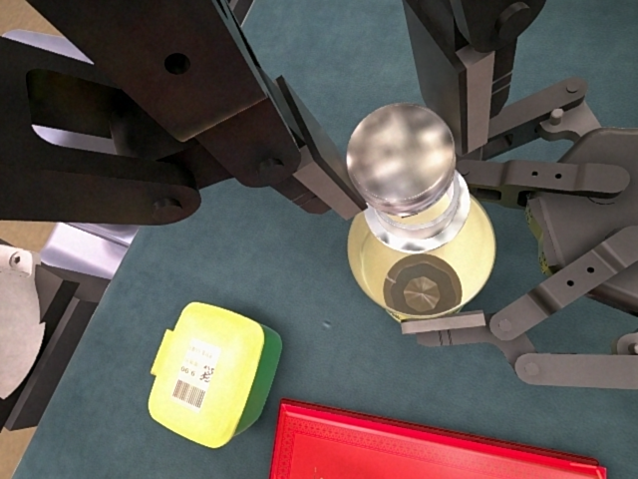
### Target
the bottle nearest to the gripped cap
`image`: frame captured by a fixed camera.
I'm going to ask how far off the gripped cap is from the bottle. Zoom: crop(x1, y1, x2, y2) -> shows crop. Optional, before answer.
crop(310, 40, 520, 250)
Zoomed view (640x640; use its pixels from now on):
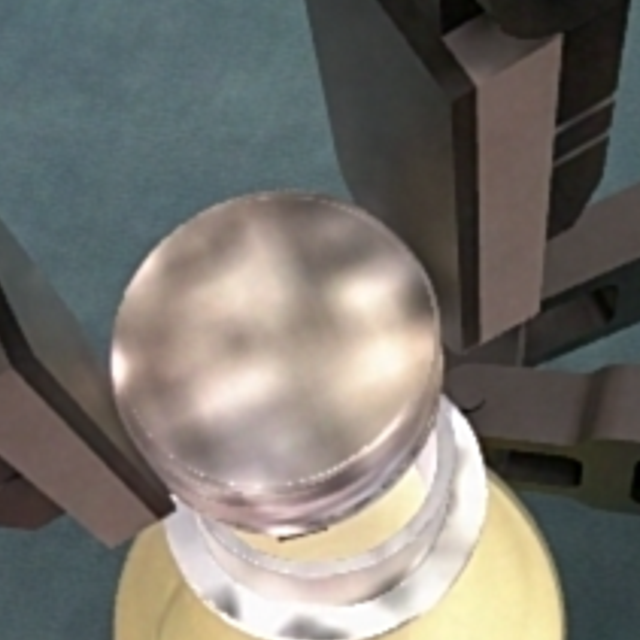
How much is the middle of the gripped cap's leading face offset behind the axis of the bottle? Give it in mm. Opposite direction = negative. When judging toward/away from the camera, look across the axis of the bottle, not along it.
5
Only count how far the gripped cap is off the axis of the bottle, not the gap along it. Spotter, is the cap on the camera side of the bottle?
No
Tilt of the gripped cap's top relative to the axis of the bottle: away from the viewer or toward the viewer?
Toward
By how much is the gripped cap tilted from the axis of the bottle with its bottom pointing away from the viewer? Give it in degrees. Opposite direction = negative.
9
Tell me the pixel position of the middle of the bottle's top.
(315, 450)
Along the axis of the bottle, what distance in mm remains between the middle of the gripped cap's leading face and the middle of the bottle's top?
3 mm
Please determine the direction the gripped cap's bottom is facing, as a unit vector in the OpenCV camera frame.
[0.31, 0.11, 0.95]
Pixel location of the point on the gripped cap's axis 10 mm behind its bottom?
(269, 352)
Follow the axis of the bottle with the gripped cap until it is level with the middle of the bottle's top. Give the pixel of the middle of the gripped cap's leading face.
(284, 402)
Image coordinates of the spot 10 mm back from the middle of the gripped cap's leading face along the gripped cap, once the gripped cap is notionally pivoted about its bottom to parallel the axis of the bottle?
(273, 333)
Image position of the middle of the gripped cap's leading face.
(281, 386)
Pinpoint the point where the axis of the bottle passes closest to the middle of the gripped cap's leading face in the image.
(313, 435)
